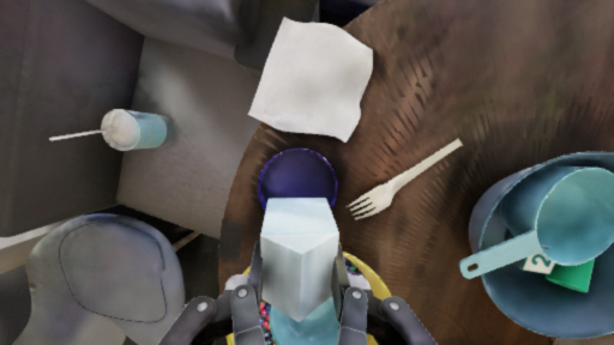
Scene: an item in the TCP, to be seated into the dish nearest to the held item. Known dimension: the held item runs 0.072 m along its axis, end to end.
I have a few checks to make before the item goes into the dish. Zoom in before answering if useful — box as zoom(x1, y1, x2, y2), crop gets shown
zoom(210, 80, 430, 300)
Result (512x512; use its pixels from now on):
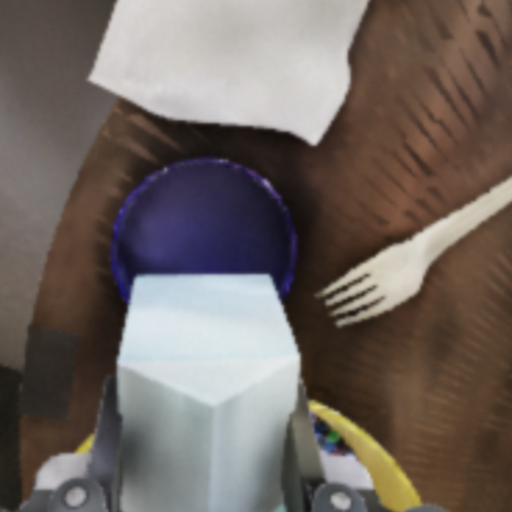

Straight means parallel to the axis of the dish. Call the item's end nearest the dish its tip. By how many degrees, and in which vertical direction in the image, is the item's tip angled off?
11° up

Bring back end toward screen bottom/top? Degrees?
Toward screen top, 11°

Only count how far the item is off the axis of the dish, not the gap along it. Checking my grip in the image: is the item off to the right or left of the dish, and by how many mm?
Right, 6.7 mm

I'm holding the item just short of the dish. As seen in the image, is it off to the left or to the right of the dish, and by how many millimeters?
To the right, 6.7 mm

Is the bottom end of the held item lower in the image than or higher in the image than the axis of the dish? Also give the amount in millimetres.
16.8 mm lower

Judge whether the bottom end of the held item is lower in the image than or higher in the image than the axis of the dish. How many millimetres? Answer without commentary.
16.8 mm lower
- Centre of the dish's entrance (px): [202, 253]
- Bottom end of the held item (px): [201, 336]
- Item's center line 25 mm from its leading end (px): [205, 377]
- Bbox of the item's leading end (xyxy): [134, 273, 269, 396]
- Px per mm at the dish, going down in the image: 2.0
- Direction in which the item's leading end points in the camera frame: [-0.10, -0.33, 0.94]

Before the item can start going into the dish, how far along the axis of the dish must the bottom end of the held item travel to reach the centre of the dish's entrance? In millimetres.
Hard to tell when looking along the axis: roughly 58 to 86 mm. A look from the side would settle it.
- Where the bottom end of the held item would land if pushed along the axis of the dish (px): [216, 287]
